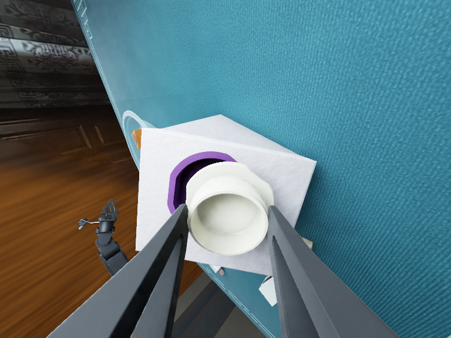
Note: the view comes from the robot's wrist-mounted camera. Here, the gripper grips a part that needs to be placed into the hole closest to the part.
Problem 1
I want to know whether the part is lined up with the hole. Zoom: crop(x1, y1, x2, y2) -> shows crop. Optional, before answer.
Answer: crop(110, 108, 340, 338)
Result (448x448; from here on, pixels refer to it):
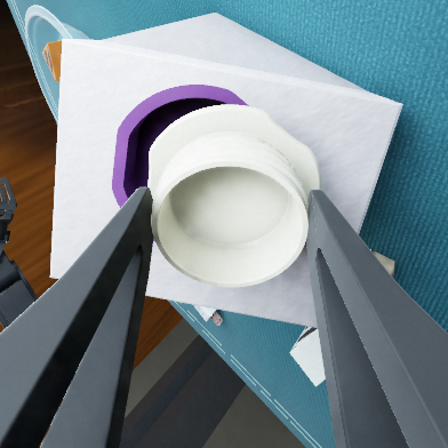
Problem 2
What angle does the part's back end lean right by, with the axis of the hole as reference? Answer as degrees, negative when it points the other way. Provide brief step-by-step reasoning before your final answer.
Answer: Leading end at (230, 186)
20 mm back along its center line: (229, 224)
If it were straight, that would be at (228, 217)
The difference has a component of 2.3 px right
At about 3.36 px/mm, that's 2.3 / 3.36 = 0.7 mm
Its back end leans asin(0.7 / 20) = 2° that way, so its leading end points left
Final answer: 2
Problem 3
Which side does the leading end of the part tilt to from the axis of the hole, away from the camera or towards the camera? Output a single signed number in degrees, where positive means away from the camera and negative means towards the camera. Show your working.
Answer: If it were straight, the part would be seen about 27° from end-on
It's seen about 33° from end-on
Its back end leans 33 - 27 = 6° away from the camera, so its leading end points towards the camera
Final answer: -6
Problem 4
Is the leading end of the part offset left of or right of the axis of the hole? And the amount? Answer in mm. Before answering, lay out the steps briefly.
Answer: Leading end at (230, 186), hole at (198, 175)
Gap along the axis ≈ 16.0 mm
Pushed straight in, it lands at (231, 169)
Its miss has a component of 30.8 px right
Scale that way ≈ 2.41 px/mm
Offset = 30.8 / 2.41 = 12.8 mm
Final answer: 12.8 mm right
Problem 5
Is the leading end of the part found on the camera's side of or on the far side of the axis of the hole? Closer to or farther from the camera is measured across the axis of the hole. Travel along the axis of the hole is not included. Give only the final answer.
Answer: Camera's side
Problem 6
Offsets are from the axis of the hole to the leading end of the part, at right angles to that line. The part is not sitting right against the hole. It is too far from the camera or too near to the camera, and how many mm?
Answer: Too near to the camera, by 5.5 mm.
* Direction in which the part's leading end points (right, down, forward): [0.03, -0.35, 0.94]
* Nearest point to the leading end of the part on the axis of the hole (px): (193, 194)
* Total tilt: 7°
